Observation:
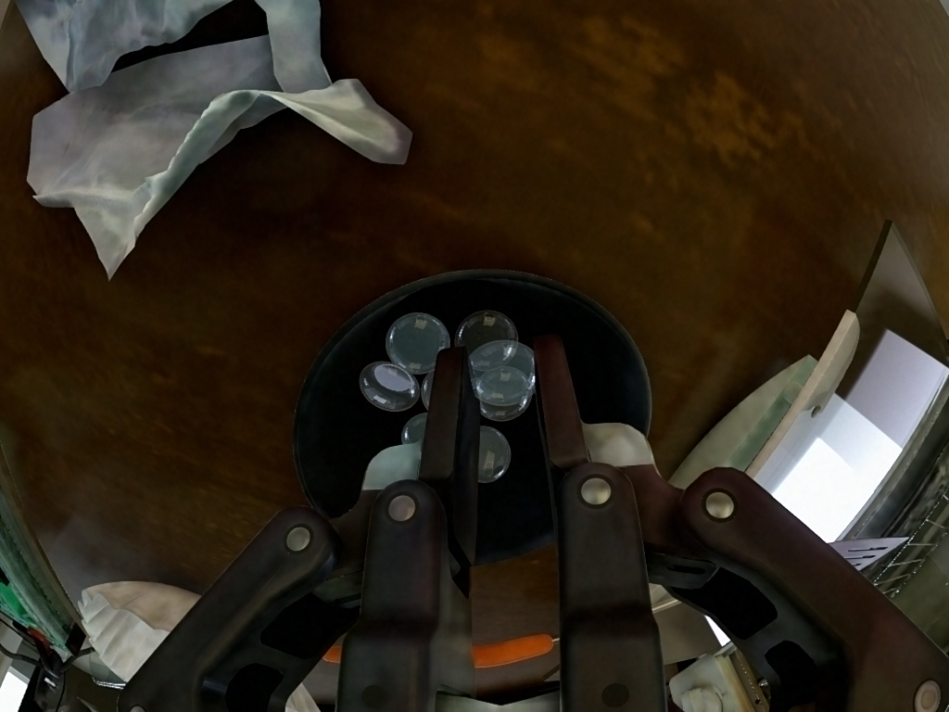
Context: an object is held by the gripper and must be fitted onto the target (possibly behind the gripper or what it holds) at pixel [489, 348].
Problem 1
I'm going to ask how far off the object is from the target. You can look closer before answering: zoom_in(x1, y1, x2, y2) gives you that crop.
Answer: zoom_in(440, 300, 580, 440)
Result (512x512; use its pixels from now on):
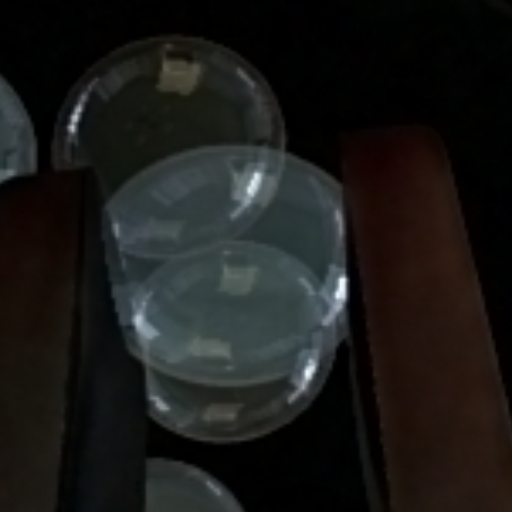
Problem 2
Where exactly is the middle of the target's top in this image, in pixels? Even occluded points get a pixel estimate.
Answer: (179, 177)
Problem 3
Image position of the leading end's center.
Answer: (229, 235)
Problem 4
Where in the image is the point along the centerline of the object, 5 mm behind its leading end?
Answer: (231, 285)
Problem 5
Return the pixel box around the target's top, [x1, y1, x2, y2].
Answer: [107, 109, 252, 242]
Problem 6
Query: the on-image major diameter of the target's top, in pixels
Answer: 146
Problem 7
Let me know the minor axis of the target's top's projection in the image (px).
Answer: 131
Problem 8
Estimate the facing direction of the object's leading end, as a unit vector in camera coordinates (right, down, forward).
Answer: [0.03, -0.65, 0.76]
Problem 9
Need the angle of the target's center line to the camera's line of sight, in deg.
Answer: 25.2
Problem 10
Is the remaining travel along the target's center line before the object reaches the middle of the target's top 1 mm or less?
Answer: No
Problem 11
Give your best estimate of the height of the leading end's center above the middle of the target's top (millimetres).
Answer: 16.0
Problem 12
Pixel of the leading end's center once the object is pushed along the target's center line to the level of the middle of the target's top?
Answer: (194, 145)
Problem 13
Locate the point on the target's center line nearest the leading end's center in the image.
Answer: (212, 271)
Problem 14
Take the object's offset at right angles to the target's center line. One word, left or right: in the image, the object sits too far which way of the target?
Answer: right
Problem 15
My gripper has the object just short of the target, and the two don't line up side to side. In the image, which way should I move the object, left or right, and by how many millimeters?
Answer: Left, 2.0 mm
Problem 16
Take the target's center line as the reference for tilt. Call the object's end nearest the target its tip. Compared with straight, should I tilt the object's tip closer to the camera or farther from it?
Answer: Farther from the camera.
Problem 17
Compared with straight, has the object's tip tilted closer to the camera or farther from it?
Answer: Closer to the camera.
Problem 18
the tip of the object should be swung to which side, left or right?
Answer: left
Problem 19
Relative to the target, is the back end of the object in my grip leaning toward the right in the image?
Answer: No
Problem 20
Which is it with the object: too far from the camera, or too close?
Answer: Too close to the camera, 2.2 mm.
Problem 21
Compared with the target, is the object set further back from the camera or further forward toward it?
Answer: Further forward
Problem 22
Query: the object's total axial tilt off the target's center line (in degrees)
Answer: 17.2
